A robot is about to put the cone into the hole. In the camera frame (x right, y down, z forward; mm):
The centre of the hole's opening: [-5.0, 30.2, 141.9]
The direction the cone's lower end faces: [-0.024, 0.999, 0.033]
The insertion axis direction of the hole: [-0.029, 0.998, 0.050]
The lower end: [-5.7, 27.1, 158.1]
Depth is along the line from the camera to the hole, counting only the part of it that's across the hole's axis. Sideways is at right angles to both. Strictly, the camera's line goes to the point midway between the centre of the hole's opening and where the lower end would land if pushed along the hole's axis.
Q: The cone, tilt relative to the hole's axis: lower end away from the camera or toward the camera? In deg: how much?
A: toward, 1°
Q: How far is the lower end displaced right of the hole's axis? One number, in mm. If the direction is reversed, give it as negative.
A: -0.2
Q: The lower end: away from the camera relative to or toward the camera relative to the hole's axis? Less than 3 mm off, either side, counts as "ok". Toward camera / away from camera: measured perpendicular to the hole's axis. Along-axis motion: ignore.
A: away
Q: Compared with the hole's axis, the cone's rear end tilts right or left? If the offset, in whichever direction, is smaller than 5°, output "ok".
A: ok
